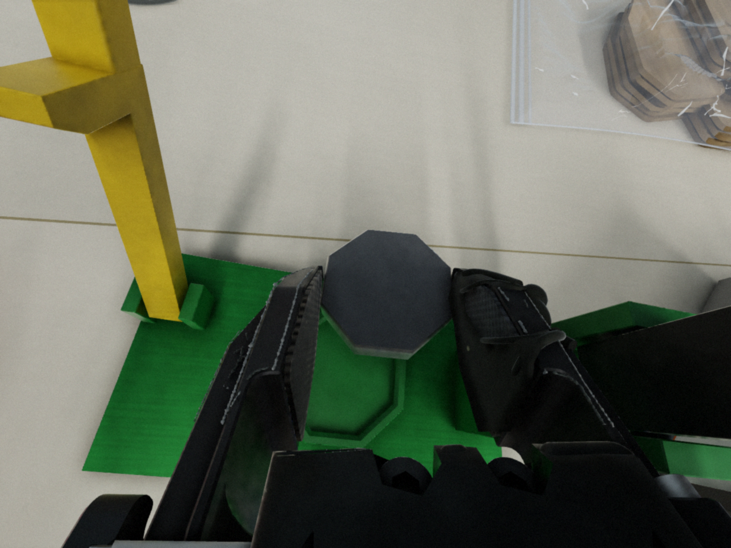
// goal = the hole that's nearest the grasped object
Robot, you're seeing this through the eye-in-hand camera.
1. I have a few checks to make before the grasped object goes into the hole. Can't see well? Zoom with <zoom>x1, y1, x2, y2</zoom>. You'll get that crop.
<zoom>180, 160, 520, 500</zoom>
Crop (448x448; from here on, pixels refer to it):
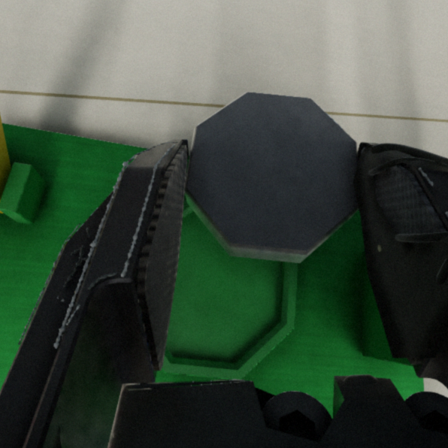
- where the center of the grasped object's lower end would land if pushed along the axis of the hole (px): (248, 205)
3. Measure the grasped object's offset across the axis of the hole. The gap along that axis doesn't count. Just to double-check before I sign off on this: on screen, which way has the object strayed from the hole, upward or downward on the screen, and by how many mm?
Upward, 25.2 mm
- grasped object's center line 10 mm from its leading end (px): (273, 167)
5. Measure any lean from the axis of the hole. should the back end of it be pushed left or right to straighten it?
right
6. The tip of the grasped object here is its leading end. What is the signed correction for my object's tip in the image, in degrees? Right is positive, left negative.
-9°
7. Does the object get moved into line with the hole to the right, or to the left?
left
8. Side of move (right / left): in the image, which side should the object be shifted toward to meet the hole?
Left
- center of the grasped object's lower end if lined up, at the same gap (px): (230, 273)
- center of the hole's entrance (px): (215, 281)
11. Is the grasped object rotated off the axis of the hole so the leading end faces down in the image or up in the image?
down
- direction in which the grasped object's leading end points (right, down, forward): [-0.04, 0.44, 0.90]
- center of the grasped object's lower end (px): (270, 181)
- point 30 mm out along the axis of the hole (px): (231, 273)
